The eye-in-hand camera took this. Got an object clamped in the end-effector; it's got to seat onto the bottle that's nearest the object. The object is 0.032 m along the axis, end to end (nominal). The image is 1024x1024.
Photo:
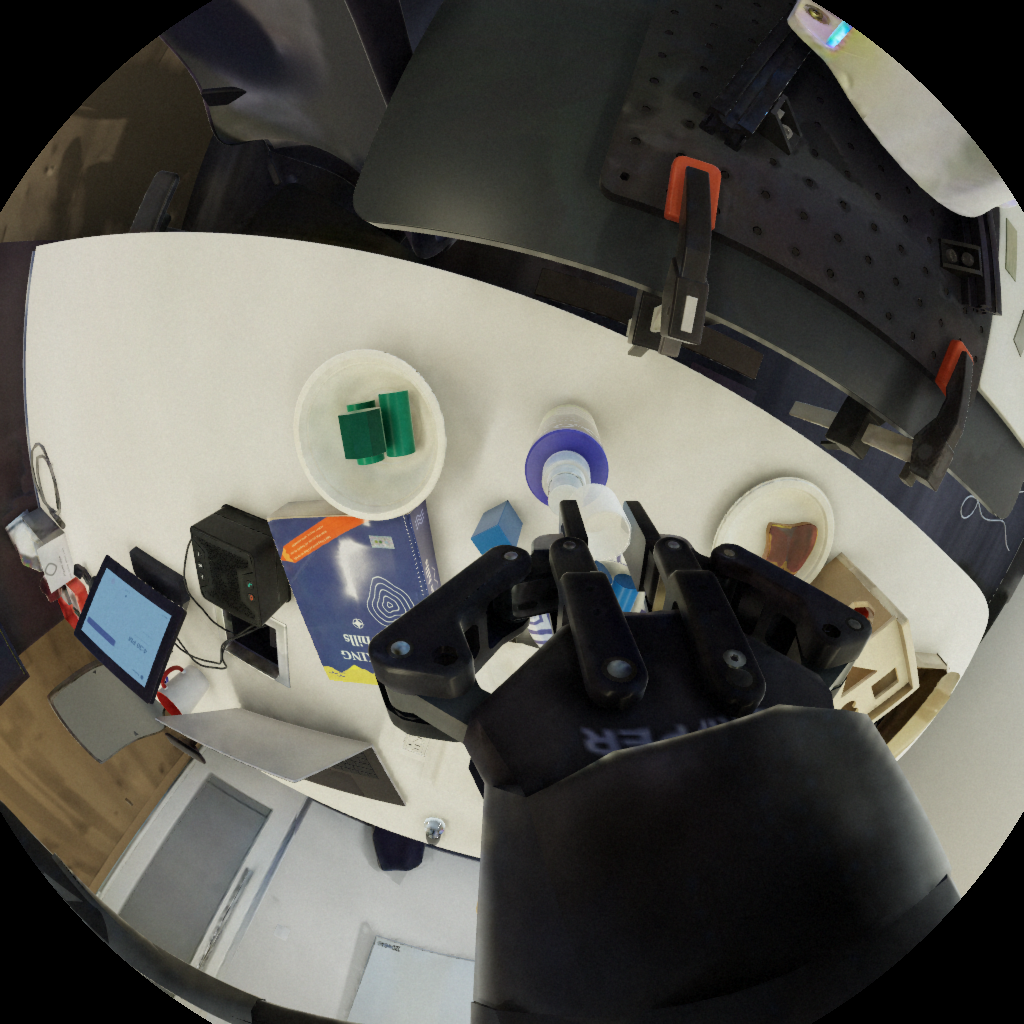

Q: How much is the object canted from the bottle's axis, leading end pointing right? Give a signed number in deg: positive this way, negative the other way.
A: -7
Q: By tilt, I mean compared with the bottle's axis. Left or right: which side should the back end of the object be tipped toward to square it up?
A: Left
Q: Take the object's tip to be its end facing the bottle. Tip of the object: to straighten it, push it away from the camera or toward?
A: Toward
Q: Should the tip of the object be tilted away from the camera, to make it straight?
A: No
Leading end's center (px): [592, 509]
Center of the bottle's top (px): [565, 501]
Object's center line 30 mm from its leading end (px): [604, 535]
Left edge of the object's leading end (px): [566, 511]
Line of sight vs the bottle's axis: 21 degrees
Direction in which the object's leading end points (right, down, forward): [0.03, -0.34, 0.94]
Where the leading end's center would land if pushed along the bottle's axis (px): [591, 501]
